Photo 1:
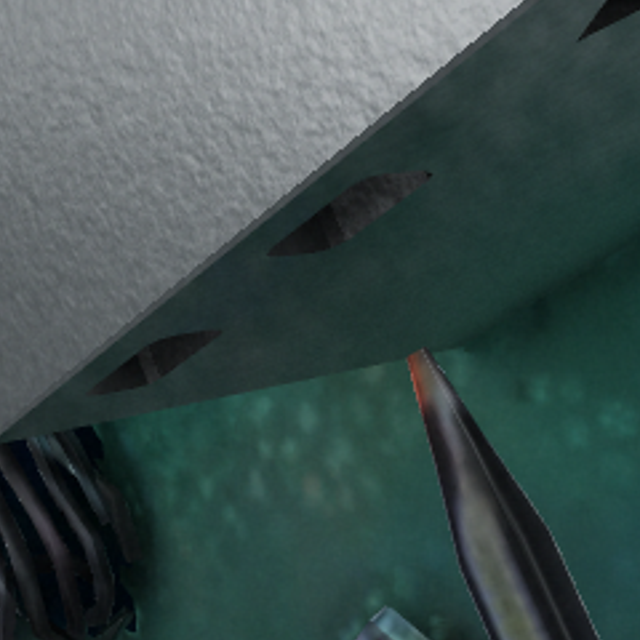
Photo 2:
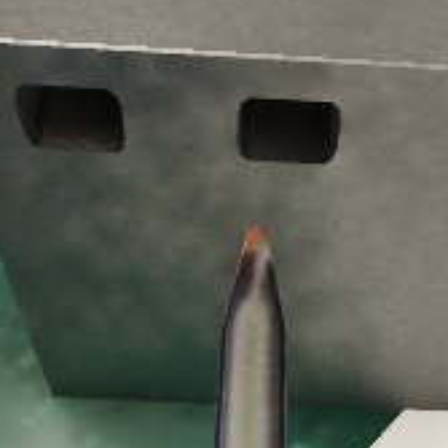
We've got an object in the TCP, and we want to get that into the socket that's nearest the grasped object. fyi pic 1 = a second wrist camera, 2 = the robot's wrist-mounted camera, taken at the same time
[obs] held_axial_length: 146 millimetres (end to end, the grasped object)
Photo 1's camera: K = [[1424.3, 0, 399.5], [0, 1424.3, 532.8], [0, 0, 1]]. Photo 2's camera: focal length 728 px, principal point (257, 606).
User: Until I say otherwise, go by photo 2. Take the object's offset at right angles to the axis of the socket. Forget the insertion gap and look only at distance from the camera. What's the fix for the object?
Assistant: Move it toward the camera.
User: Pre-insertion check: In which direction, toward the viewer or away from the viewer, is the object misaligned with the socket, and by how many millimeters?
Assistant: Away from the viewer, 6.0 mm
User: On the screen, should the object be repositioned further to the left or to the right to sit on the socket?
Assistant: It should be repositioned further to the right.
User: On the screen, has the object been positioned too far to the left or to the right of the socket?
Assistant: It has been positioned too far to the left.
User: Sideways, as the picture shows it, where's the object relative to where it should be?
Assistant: Too far left
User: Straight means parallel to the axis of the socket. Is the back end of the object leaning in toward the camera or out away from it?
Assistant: away
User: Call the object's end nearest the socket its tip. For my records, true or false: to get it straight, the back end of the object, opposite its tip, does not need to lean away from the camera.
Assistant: True
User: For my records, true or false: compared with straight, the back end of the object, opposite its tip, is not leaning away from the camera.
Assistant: False
